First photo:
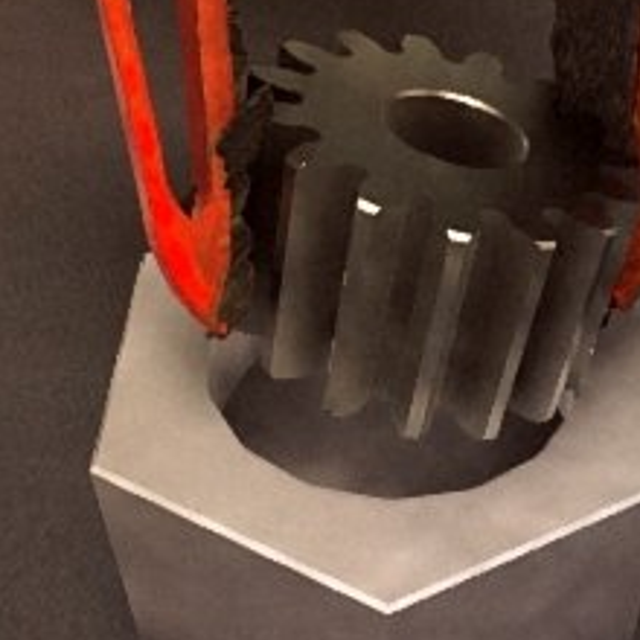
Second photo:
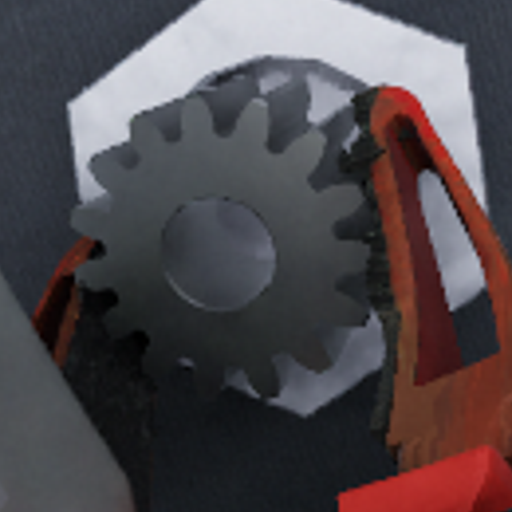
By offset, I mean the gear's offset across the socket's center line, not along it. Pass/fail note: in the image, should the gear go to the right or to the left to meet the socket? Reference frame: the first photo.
To the left
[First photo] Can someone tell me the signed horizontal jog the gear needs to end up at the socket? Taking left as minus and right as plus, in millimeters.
-1.9 mm
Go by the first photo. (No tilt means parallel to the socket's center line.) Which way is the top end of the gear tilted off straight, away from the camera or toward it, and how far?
Away from the camera, 5 degrees
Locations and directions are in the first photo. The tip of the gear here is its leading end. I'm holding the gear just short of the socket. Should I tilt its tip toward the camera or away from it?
Away from the camera.
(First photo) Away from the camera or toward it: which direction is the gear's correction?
Toward the camera.
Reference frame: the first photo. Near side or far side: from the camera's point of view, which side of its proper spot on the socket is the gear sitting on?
Far side
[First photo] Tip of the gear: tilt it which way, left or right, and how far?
10° to the right
